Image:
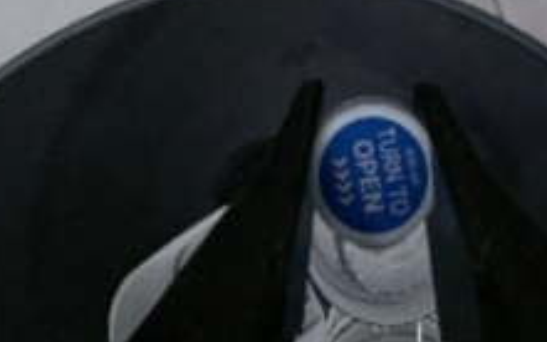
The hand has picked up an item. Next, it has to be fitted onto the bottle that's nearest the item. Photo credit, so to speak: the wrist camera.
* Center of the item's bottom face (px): [371, 159]
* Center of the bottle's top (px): [394, 241]
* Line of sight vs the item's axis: 11°
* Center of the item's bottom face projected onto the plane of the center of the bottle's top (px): [370, 159]

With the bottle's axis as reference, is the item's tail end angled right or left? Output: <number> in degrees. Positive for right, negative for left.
+1

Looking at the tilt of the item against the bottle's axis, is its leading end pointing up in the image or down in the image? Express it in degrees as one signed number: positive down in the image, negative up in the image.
-10

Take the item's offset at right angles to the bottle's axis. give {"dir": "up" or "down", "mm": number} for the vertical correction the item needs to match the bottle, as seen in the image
{"dir": "down", "mm": 19.2}
